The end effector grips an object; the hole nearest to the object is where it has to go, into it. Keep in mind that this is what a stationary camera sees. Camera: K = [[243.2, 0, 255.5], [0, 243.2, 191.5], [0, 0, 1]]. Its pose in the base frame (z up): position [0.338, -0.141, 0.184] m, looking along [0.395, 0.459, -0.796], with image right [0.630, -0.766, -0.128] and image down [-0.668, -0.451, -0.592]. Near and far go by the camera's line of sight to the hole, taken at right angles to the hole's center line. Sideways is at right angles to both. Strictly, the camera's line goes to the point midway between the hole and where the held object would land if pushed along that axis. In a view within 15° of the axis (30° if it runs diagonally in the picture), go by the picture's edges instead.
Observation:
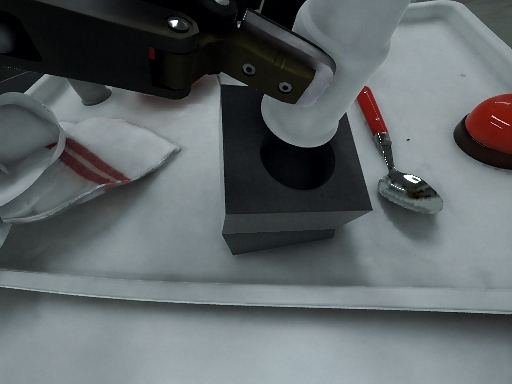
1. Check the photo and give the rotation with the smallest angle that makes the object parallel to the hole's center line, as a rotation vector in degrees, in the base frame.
[-1, -1, -1]
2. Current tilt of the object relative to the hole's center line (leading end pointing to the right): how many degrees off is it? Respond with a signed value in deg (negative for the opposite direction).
-1
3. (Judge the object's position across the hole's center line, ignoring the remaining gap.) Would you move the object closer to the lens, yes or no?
Yes
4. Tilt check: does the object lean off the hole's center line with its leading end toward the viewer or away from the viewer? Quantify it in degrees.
1° toward
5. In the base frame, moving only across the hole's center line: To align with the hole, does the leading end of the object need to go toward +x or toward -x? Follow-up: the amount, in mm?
13.6 mm -x
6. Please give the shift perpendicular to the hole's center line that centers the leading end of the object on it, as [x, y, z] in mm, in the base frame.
[-13.6, -12.8, -5.3]
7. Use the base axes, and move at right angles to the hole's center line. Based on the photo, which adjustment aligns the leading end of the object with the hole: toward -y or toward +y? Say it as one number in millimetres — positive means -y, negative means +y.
12.8
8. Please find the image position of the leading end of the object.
(300, 113)
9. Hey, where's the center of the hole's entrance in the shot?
(298, 153)
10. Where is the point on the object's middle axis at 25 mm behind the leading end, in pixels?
(318, 78)
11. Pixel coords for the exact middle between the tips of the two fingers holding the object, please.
(331, 57)
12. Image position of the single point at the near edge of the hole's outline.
(281, 184)
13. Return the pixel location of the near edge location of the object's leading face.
(283, 140)
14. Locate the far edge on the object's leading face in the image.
(314, 89)
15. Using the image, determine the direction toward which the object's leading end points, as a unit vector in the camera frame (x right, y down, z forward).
[-0.20, 0.38, 0.90]
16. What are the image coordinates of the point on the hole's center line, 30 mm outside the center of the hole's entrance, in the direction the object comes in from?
(319, 121)
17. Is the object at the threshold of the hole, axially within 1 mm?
no
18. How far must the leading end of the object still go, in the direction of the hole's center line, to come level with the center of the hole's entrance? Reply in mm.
12.4 mm
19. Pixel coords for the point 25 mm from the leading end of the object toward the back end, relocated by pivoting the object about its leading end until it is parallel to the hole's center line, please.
(317, 78)
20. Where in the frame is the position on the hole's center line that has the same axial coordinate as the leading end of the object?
(305, 142)
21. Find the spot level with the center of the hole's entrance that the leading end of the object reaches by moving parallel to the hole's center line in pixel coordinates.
(293, 126)
